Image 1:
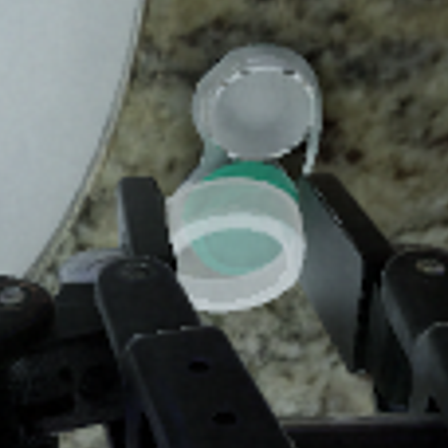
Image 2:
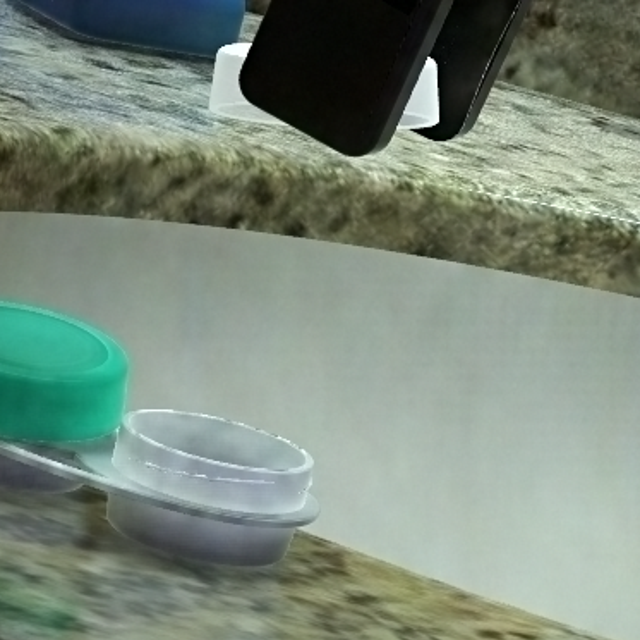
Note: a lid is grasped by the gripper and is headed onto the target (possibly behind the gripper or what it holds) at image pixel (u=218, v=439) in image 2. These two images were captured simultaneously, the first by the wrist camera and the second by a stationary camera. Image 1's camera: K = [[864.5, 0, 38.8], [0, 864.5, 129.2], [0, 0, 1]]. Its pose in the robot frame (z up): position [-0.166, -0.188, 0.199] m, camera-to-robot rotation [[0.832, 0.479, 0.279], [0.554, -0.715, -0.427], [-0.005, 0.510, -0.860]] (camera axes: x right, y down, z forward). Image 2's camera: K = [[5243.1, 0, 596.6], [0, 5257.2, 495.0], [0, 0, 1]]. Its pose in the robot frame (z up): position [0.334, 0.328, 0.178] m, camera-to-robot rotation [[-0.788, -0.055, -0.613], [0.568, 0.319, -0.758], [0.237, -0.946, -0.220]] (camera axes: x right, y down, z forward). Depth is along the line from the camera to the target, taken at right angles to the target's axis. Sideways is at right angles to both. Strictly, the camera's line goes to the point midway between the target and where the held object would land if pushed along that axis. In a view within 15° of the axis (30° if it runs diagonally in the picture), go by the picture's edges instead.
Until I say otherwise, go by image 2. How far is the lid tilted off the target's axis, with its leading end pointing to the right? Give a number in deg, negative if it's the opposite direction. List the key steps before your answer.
Leading end at [323, 116]
10 mm back along its center line: [327, 43]
If it were straight, that would be at [340, 46]
The difference has a component of 13.0 px to the left
At about 7.3 px/mm, that's 13.0 / 7.3 = 1.8 mm
Its back end leans asin(1.8 / 10) = 10° that way, so its leading end points to the right
Answer: 10
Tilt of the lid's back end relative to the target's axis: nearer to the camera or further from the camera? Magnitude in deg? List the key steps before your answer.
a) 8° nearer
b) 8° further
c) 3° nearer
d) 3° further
If it were straight, the lid would be seen about 81° from end-on
It's seen about 84° from end-on
Its back end leans 84 - 81 = 3° further from the camera, so its leading end points nearer to the camera
Answer: d
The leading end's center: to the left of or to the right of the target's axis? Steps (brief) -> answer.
Leading end at [323, 116], target at [218, 439]
Gap along the axis ≈ 43.9 mm
Pushed straight on, it lands at [252, 420]
Its miss has a component of 29.2 px to the right
Scale that way ≈ 7.26 px/mm
Offset = 29.2 / 7.26 = 4.0 mm
Answer: right
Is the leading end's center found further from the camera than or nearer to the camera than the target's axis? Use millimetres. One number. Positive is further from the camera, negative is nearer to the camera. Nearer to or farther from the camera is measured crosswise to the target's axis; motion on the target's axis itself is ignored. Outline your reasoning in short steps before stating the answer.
Image 2: leading end at [323, 116], target at [218, 439]
Image 1: leading end at [222, 232], target at [260, 115]
Let g be the gap along the axis, d the offset away from image 2's camera, and s the offset to the right in image 2
s ≈ 4.0 mm
In image 2 it looks 46.5 mm out along the axis: 0.97 g + 0.23 d = 46.5
In image 1 it looks -16.1 mm across the axis (right is positive): -1.0 d + 0.09 s = -16.1
Solving: g = 44.0 mm, d = 16.5 mm
Answer: 16.5
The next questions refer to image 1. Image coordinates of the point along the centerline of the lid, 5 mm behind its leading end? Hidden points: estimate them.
[226, 251]
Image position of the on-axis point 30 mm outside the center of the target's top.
[290, 184]
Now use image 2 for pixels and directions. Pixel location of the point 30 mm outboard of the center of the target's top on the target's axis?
[267, 228]
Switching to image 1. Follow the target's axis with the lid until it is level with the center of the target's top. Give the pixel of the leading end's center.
[190, 123]
